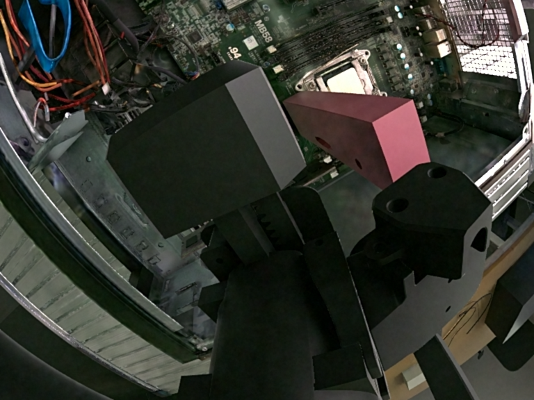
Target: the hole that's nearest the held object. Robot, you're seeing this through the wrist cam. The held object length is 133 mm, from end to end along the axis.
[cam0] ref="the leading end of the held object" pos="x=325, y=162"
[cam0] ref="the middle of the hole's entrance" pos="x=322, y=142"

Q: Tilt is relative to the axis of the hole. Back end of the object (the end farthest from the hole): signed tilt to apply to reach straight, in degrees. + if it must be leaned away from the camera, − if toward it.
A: 8°

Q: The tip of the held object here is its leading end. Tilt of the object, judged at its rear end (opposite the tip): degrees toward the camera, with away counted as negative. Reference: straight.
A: 8°

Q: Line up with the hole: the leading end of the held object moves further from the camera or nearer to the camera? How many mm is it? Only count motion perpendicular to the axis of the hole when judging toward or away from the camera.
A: Can't tell exactly from this view: probably between 1 mm further and 18 mm further. A closer look or another angle would help.
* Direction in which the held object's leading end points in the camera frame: [0.86, -0.51, 0.06]
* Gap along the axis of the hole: 7 mm
